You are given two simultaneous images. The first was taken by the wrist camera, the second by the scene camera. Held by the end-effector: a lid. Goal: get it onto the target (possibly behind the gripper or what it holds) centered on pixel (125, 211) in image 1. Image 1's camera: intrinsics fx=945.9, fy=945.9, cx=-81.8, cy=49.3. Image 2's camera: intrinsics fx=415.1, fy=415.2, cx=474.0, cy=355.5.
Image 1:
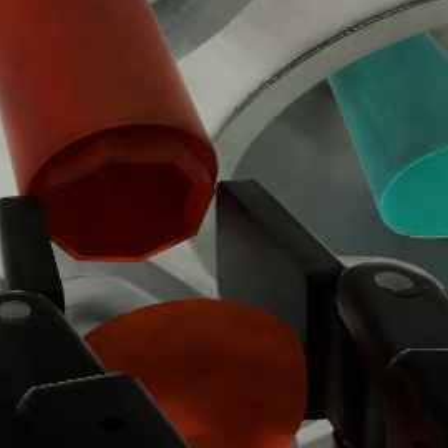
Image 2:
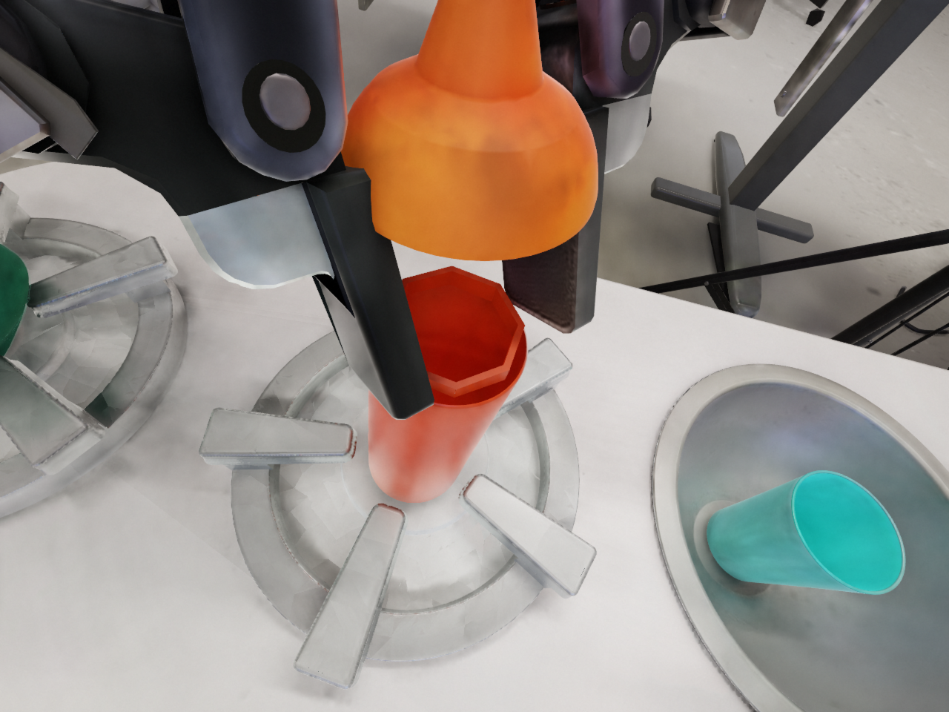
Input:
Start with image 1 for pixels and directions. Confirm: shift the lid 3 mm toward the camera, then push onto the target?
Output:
Not yet. That move goes the wrong way. Tilt the lid's rear end 7° away from the camera, pivoting on its leading end. Shift the lid 3 mm away from the camera. Then push it straight on.
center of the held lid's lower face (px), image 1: (175, 379)
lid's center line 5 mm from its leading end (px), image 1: (183, 410)
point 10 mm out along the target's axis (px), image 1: (138, 261)
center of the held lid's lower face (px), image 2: (469, 176)
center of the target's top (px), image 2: (454, 322)
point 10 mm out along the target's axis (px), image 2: (459, 291)
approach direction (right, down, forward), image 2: [-0.15, 0.48, 0.86]
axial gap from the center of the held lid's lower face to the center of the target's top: 32 mm
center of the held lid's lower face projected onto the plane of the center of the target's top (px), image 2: (447, 310)
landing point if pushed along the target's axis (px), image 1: (129, 199)
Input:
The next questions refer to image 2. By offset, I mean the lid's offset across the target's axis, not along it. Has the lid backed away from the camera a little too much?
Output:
Yes
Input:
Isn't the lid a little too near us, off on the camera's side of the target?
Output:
No
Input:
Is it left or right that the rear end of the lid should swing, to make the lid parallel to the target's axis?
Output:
right
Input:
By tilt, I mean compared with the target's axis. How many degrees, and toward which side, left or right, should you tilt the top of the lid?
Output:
5 degrees, right
